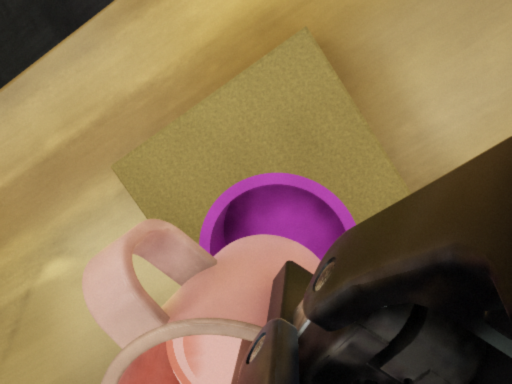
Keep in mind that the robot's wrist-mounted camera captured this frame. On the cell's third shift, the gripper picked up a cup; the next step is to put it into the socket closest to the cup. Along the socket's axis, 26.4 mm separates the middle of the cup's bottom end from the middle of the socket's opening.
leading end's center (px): (269, 292)
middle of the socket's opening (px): (278, 253)
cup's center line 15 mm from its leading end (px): (262, 316)
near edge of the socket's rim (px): (297, 187)
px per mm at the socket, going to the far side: 2.3
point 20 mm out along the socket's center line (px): (272, 271)
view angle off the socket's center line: 21 degrees
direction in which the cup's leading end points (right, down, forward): [0.18, -0.31, 0.93]
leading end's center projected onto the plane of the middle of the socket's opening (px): (276, 265)
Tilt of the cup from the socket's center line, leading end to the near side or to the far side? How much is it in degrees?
6 degrees to the near side
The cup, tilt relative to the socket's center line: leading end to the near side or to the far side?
near side
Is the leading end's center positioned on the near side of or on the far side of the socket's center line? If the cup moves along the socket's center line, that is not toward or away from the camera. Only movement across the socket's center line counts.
far side
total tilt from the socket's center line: 6 degrees
